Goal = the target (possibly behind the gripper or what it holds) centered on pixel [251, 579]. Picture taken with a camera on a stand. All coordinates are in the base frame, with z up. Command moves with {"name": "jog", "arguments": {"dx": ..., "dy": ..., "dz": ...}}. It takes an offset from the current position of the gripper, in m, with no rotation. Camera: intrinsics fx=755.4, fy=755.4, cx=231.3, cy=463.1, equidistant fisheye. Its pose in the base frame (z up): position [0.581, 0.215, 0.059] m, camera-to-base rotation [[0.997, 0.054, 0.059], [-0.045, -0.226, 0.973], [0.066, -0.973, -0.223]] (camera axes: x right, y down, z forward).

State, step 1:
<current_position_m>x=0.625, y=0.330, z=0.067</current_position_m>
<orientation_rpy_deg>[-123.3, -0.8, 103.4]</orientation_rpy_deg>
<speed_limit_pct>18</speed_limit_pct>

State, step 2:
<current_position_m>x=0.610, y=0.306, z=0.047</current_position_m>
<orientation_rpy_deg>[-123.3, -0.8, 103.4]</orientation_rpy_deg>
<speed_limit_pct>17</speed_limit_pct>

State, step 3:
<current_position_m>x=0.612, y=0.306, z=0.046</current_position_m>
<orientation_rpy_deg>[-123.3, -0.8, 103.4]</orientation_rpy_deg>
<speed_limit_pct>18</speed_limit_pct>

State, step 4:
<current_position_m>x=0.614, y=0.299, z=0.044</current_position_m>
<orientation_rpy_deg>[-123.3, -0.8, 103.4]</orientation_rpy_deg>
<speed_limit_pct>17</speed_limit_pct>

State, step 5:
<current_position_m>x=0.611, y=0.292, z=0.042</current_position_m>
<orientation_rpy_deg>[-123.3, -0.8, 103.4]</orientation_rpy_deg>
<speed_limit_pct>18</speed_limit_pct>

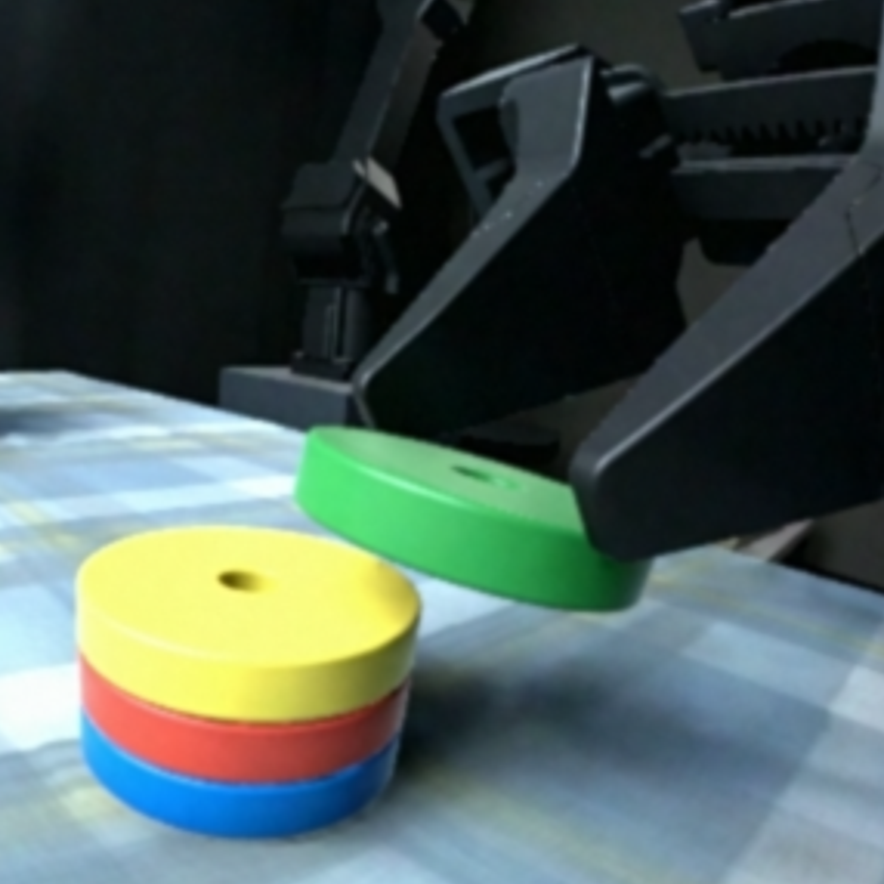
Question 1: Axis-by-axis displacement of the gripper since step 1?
x=-0.014, y=-0.038, z=-0.025
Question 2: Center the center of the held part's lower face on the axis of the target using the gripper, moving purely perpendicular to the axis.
{"name": "jog", "arguments": {"dx": -0.024, "dy": 0.008, "dz": 0.000}}
